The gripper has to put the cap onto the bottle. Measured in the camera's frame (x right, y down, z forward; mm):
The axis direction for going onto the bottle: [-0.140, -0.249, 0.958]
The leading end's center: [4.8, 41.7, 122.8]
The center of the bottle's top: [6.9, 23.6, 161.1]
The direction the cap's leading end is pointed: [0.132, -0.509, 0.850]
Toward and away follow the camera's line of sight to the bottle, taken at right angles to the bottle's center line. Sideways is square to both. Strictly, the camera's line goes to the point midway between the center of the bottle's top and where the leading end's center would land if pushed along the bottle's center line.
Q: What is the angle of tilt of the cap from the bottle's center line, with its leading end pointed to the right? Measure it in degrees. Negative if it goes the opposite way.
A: +20
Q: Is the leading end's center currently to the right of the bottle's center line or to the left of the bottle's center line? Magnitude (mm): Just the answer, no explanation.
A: 10.0 mm left
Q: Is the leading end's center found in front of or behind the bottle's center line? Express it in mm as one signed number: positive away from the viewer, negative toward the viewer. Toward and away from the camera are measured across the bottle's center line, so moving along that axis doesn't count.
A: +4.8
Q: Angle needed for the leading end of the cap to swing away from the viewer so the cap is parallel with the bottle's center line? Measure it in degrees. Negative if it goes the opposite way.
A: +11
